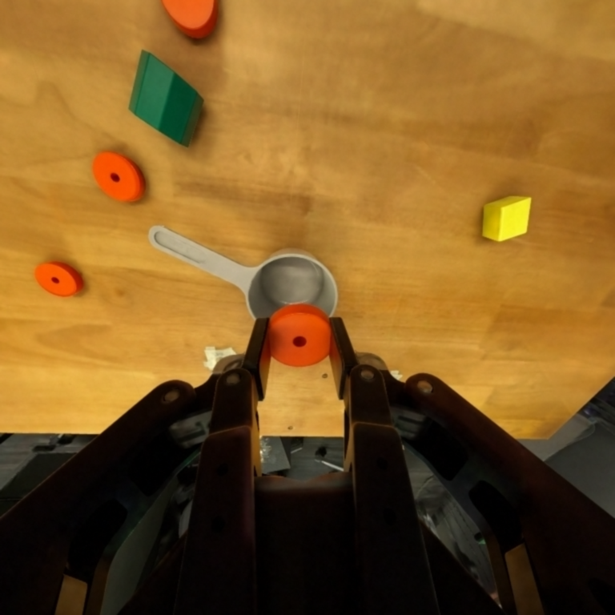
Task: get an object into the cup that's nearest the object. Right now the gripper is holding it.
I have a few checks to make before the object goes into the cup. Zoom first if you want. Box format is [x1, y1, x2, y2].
[140, 210, 410, 480]
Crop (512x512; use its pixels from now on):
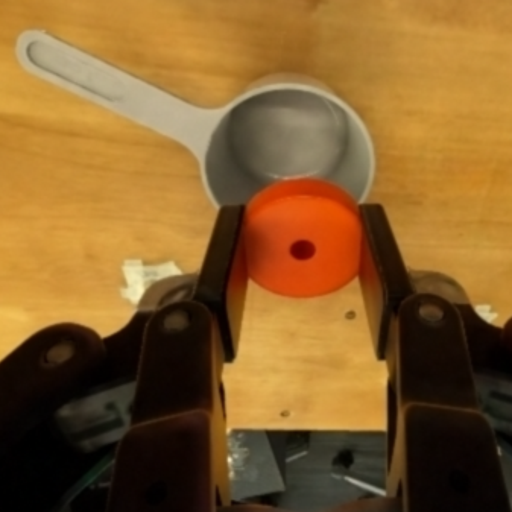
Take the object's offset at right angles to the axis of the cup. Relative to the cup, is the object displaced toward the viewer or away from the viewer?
Toward the viewer
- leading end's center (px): [303, 230]
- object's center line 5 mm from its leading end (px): [303, 240]
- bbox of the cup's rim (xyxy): [205, 89, 370, 238]
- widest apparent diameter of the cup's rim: 165 px
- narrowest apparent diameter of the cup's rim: 149 px
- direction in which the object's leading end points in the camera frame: [-0.04, -0.51, 0.86]
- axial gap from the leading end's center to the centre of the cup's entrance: 79.2 mm
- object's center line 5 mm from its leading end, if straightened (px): [303, 239]
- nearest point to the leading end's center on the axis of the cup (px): [290, 275]
